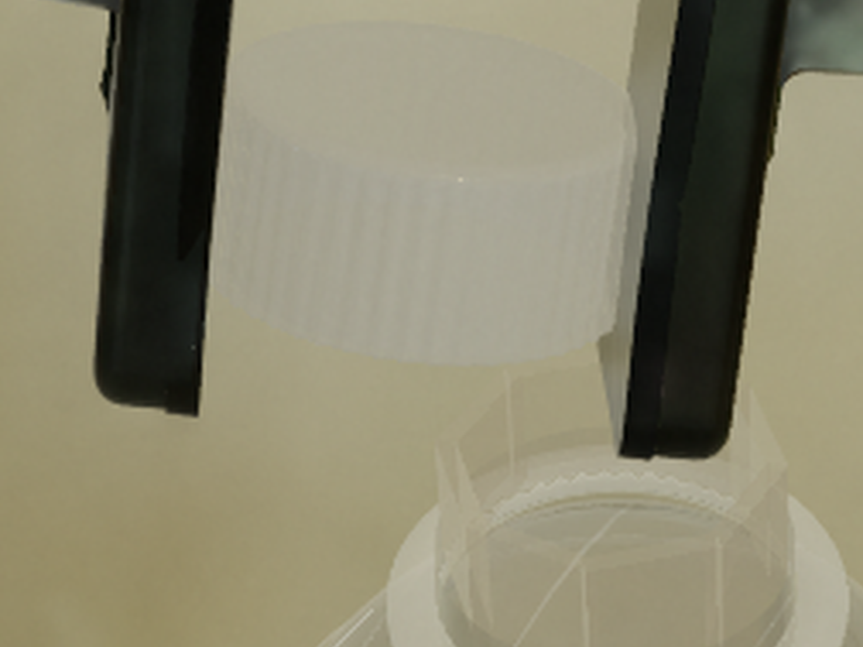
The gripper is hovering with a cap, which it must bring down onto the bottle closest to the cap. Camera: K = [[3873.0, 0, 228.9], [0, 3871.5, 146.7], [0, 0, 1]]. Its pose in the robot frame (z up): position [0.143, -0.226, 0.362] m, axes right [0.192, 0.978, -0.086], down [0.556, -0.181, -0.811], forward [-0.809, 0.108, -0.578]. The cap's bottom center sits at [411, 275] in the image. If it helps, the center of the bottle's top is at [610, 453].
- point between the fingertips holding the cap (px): [406, 378]
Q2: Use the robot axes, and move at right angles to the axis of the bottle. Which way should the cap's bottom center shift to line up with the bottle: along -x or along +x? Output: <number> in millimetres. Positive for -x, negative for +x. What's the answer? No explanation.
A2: -8.8
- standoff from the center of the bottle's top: 11.4 mm
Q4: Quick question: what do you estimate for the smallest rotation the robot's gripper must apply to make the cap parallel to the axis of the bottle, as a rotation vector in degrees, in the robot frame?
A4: [13, 12, 0]
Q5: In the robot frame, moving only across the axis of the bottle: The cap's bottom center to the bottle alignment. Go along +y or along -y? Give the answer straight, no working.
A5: +y
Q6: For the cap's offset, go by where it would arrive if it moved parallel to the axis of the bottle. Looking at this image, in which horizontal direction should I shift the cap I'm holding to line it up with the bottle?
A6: To the right.
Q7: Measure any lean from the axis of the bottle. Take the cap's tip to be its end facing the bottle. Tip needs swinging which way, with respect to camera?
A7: Away from the camera.
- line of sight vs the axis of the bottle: 50 degrees
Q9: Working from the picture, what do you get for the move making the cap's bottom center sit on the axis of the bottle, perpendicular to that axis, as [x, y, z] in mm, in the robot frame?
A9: [8.8, 11.1, 0.0]
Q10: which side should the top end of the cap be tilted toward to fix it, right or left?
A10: left
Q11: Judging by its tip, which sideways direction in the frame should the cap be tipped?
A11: Right
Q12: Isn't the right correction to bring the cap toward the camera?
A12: Yes
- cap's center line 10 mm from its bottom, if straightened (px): [402, 155]
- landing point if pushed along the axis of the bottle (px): [420, 405]
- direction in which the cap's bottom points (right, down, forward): [-0.10, 0.93, 0.37]
